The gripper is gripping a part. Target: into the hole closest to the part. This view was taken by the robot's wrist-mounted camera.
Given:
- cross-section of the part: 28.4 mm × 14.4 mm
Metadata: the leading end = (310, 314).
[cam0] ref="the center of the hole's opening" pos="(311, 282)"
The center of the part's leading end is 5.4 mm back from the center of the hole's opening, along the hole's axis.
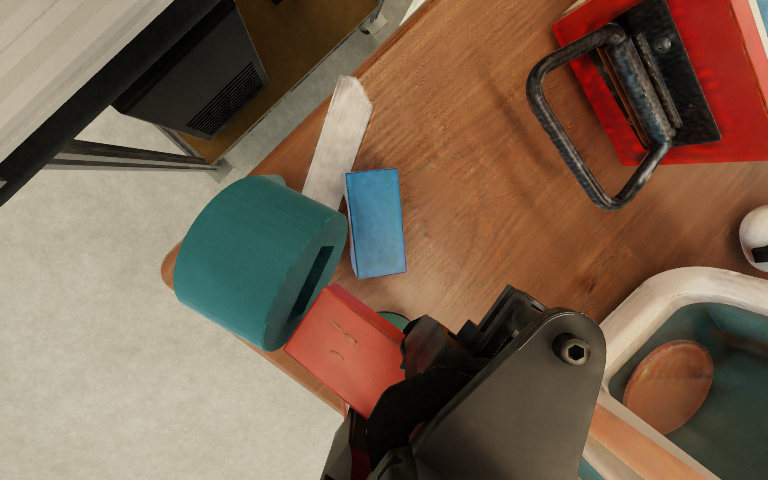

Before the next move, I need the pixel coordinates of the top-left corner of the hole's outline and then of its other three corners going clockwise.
(321, 246), (334, 245), (303, 313), (285, 323)
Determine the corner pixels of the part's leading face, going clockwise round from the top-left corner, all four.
(323, 285), (337, 282), (299, 340), (280, 350)
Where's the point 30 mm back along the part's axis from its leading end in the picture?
(374, 364)
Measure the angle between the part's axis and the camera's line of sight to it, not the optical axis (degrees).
76°
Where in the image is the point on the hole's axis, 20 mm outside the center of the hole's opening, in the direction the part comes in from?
(357, 306)
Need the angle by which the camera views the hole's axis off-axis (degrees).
75°
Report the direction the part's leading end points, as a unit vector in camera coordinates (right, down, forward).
[-0.81, -0.55, 0.20]
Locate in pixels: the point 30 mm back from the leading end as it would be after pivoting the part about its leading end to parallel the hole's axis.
(381, 352)
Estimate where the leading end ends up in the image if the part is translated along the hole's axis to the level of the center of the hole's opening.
(298, 308)
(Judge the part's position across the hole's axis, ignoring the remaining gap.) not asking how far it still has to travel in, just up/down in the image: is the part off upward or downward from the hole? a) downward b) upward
a
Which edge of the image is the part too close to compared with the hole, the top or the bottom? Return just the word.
bottom
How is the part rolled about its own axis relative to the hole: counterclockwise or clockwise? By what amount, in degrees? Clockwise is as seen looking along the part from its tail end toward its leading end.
0°
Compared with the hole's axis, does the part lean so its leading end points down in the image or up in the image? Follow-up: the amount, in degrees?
up, 9°
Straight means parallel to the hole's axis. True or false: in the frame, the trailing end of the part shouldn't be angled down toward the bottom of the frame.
True
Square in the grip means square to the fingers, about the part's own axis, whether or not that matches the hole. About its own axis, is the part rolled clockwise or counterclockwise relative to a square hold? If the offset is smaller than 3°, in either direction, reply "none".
none
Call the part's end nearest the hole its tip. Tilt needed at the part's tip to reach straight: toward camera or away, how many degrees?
Toward, 2°
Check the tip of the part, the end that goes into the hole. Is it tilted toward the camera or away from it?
Away from it
